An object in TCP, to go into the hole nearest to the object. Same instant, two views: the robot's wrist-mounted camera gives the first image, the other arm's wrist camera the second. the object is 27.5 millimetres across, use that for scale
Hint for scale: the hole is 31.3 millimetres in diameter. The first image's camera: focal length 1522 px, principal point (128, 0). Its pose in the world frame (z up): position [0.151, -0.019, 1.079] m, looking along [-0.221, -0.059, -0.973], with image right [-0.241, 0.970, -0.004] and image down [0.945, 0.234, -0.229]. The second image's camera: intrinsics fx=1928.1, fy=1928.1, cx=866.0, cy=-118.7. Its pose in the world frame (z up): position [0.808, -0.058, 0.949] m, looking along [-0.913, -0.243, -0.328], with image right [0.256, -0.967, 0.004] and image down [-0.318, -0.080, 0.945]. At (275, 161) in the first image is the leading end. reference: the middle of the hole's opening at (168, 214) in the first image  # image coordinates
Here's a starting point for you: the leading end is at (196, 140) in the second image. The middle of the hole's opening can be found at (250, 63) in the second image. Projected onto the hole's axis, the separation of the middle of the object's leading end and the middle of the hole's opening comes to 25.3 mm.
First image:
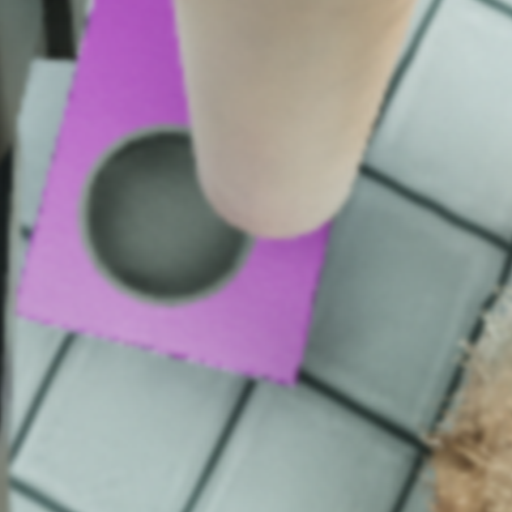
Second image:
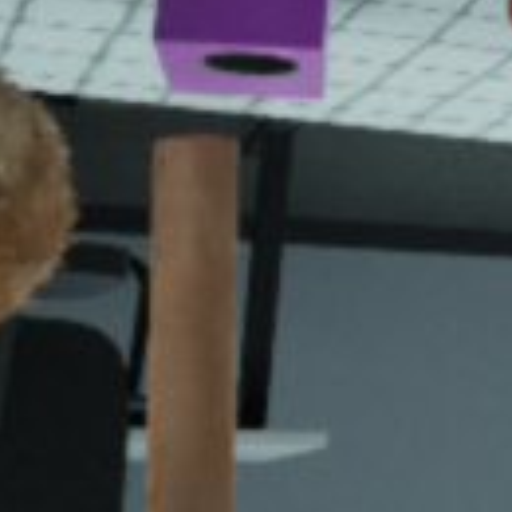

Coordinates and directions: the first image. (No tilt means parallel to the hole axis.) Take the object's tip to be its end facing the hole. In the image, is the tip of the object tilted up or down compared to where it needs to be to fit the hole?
down

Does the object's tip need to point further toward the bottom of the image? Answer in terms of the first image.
No

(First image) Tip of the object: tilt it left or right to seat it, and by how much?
Left by 4°

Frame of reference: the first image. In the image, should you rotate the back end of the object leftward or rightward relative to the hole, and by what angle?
Rightward, 4°

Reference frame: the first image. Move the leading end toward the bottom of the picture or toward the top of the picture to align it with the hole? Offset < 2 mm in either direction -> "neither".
down

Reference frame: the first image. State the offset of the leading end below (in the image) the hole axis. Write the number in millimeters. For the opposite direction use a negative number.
-6.9

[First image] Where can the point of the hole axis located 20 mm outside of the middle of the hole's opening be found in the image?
(170, 203)

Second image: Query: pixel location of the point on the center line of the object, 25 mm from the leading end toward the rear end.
(194, 213)

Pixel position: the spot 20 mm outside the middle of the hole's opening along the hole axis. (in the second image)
(245, 120)

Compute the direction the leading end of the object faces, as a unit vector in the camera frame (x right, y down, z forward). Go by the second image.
[-0.07, -0.97, 0.25]

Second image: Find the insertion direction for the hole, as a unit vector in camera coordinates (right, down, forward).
[0.00, -0.94, 0.33]

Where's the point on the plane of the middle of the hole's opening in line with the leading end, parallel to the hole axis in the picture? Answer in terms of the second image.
(204, 68)

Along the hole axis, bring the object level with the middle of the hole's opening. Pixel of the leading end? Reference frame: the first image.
(263, 177)

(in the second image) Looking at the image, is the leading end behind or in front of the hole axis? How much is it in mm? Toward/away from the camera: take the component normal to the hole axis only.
12.1 mm behind

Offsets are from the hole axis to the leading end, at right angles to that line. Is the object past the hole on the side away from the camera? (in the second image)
Yes
